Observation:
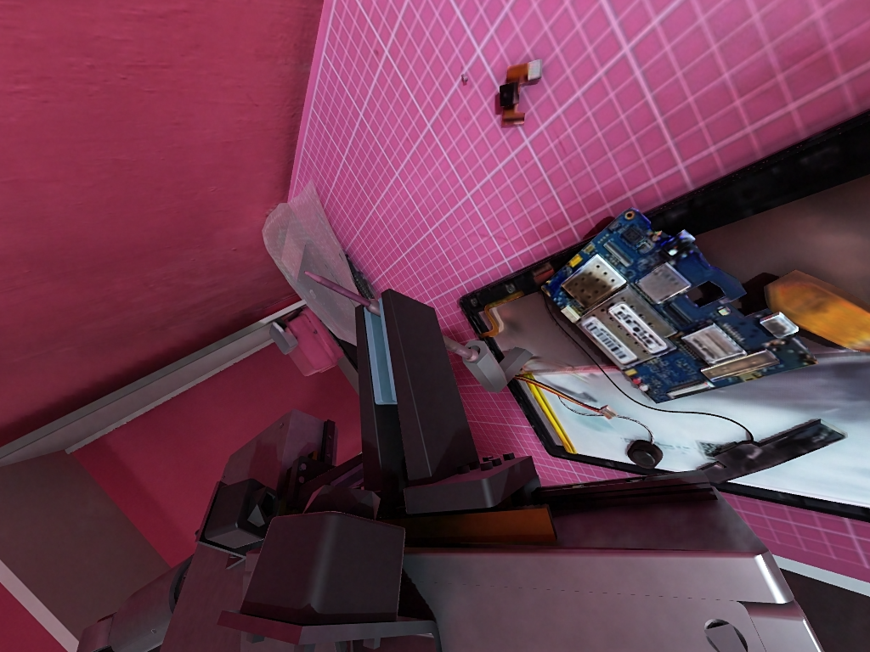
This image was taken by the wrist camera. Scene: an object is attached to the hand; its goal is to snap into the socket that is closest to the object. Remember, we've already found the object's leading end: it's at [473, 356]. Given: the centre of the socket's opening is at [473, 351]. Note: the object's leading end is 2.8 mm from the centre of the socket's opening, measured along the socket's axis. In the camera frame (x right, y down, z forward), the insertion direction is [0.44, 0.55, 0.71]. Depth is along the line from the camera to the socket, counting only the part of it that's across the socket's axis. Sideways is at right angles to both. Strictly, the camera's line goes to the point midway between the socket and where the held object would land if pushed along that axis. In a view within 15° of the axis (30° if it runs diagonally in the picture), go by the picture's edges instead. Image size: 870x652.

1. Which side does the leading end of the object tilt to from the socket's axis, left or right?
Right

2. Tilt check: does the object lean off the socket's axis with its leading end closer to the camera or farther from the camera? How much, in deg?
7° farther

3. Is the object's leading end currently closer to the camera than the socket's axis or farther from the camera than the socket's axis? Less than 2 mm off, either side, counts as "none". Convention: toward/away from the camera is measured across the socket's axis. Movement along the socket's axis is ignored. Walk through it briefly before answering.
Leading end at [473, 356], socket at [473, 351]
Gap along the axis ≈ 2.8 mm
Pushed straight in, it lands at [474, 358]
Its miss has a component of 6.6 px closer to the camera
Scale that way ≈ 1.38 px/mm
Offset = 6.6 / 1.38 = 4.8 mm
So: Closer
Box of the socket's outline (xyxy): [466, 345, 480, 357]
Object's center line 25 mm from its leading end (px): [450, 345]
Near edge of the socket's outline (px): [477, 356]
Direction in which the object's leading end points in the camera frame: [0.57, 0.31, 0.76]
